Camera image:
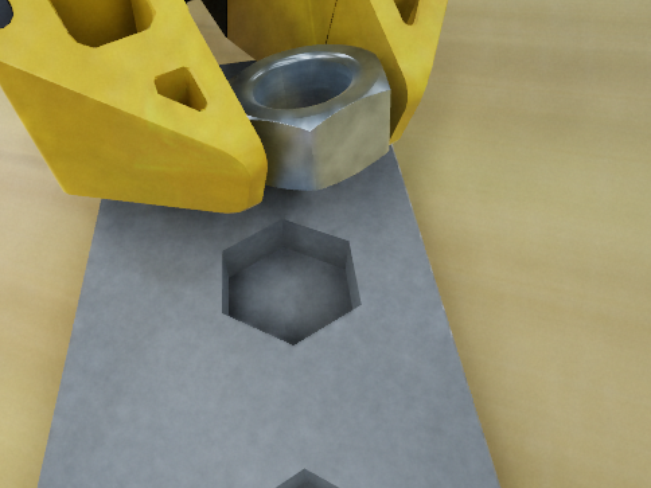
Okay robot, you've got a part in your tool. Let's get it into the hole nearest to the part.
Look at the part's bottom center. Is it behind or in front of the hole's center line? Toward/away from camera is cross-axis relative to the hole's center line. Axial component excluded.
Behind
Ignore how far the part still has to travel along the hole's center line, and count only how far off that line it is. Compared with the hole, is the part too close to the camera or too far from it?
Too far
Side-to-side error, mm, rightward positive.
4 mm
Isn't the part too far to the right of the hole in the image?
Yes
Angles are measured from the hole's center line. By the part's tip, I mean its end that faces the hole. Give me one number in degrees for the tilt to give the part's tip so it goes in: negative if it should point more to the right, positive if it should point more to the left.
+6°
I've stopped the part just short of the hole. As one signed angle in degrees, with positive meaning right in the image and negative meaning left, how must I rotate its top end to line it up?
6°
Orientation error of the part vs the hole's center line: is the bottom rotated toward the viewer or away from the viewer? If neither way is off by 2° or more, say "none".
Toward
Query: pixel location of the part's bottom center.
(308, 146)
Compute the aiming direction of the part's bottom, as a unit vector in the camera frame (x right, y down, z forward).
[0.24, 0.69, 0.69]
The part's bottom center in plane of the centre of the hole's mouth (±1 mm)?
No
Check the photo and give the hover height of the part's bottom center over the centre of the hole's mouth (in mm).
20
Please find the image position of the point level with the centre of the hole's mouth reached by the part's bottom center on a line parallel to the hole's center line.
(307, 224)
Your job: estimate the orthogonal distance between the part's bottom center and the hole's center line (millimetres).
13
